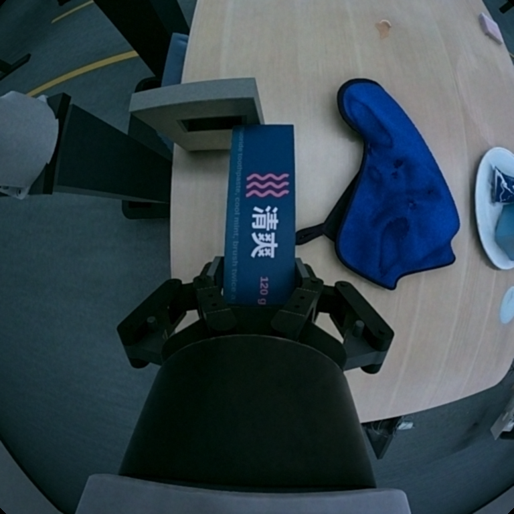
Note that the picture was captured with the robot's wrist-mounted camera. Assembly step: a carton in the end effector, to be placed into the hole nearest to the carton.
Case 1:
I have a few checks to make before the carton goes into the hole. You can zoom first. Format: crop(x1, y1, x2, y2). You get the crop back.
crop(90, 70, 350, 330)
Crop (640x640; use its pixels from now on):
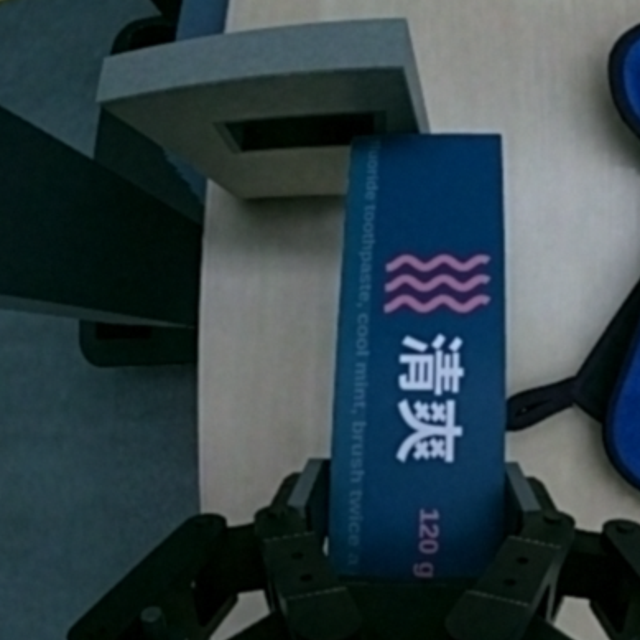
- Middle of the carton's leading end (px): (423, 154)
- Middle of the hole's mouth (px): (301, 132)
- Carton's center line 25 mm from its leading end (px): (420, 211)
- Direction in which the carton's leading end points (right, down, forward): [0.04, -0.99, 0.10]
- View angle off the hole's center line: 68°
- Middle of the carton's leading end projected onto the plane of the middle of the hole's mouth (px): (423, 142)
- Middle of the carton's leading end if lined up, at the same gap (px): (300, 144)
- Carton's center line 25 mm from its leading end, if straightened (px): (420, 217)
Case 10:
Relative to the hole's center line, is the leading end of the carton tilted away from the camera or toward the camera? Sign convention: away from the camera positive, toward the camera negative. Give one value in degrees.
13
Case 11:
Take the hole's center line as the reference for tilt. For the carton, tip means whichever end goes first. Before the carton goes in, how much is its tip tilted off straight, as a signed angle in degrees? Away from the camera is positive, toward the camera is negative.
+13°
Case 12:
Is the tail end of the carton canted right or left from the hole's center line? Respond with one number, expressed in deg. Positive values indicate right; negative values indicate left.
-1
